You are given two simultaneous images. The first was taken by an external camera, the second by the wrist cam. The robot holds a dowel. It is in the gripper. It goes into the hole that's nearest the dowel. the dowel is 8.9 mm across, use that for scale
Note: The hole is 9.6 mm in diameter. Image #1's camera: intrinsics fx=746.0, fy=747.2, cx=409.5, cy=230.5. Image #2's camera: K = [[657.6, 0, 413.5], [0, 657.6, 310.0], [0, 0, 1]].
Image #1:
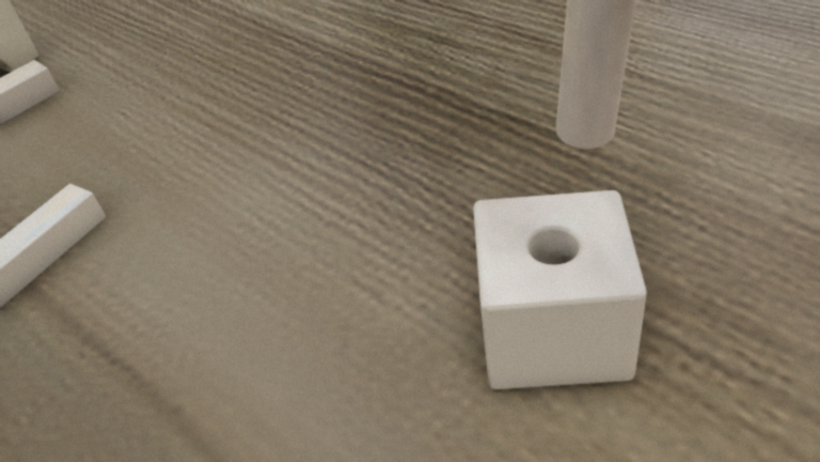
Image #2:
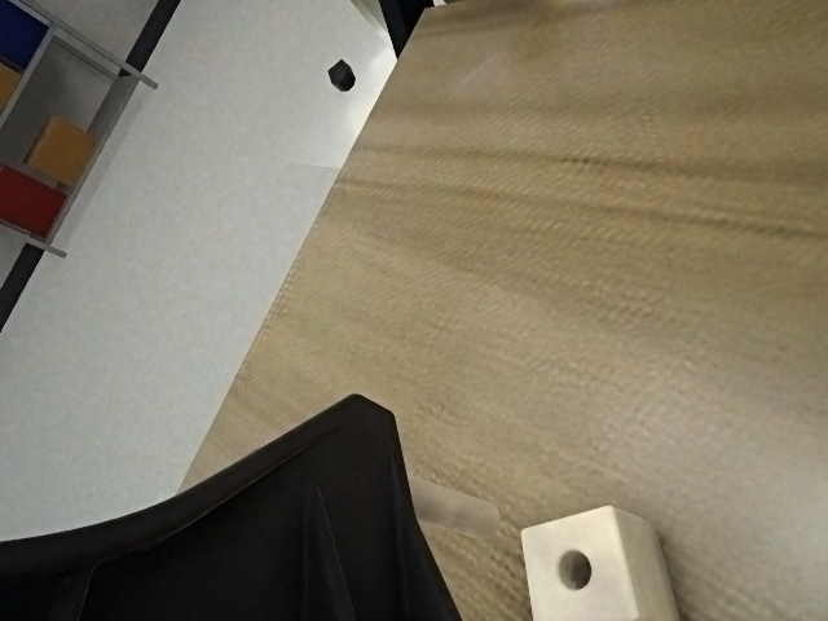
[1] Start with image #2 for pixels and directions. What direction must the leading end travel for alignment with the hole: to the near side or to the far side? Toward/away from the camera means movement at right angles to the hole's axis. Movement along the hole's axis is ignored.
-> Near side
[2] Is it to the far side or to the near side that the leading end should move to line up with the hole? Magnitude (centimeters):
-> Near side, 0.67 cm
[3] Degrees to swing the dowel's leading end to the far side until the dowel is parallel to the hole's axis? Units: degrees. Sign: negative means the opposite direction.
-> 4
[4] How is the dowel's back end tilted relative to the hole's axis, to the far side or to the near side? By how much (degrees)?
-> Far side, 4°
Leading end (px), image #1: (584, 131)
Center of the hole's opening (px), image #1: (553, 243)
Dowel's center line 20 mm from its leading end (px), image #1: (599, 16)
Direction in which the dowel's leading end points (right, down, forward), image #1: [0.07, 0.68, 0.73]
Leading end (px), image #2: (486, 521)
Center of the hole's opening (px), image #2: (573, 569)
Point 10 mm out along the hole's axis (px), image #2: (553, 564)
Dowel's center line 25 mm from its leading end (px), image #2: (415, 498)
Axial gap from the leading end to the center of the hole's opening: 3.32 cm
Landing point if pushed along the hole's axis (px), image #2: (555, 541)
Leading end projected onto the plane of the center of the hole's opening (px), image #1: (578, 273)
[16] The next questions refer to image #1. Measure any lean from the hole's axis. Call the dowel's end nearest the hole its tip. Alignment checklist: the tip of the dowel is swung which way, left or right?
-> left
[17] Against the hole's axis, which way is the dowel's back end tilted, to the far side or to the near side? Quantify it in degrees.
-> Near side, 2°
